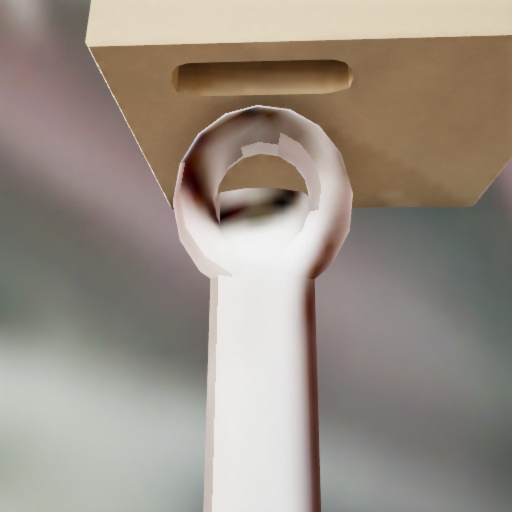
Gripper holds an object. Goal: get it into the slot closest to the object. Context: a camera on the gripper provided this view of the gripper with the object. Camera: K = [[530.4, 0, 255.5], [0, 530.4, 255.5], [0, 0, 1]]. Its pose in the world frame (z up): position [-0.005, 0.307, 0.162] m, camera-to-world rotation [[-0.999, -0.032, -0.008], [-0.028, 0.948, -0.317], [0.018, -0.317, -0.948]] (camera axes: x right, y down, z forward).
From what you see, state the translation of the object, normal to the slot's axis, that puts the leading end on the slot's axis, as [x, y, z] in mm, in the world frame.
[0.1, 0.0, 3.5]
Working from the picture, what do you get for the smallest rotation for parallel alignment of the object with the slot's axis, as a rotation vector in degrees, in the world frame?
[2, 0, 0]
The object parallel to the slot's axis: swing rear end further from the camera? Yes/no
no
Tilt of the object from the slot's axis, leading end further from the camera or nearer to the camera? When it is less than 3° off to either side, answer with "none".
none
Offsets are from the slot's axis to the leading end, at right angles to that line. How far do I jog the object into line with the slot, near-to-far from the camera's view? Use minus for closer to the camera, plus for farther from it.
-3.5 mm
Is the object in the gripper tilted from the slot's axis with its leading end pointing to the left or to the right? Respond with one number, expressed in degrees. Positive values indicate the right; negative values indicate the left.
0
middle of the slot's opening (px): (261, 78)
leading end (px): (260, 107)
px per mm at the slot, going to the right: 6.7
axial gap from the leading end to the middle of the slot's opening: 2.6 mm
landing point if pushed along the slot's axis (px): (261, 93)
